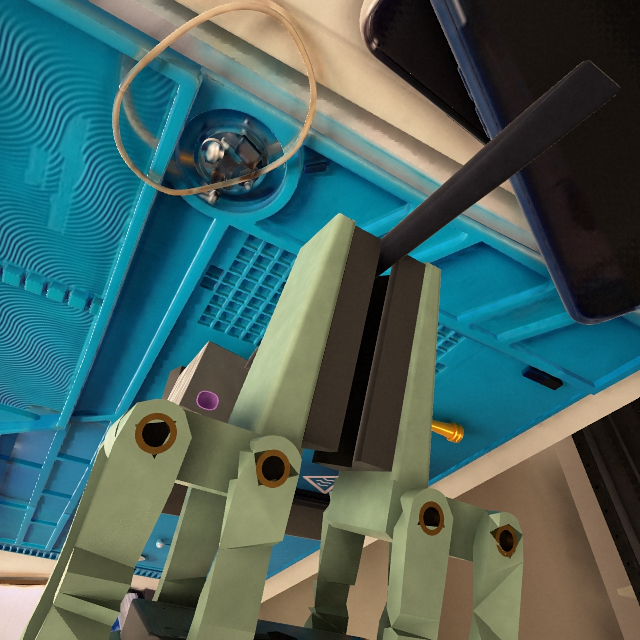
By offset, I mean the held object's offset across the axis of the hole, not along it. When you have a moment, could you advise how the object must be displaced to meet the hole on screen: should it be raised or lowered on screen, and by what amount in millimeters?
Lowered, 5 mm
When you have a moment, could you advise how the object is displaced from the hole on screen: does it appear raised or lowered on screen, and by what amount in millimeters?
Raised, 5 mm
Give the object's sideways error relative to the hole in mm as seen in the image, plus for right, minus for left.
+5 mm
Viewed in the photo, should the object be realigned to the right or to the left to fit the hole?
Left
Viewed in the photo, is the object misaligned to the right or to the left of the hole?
Right
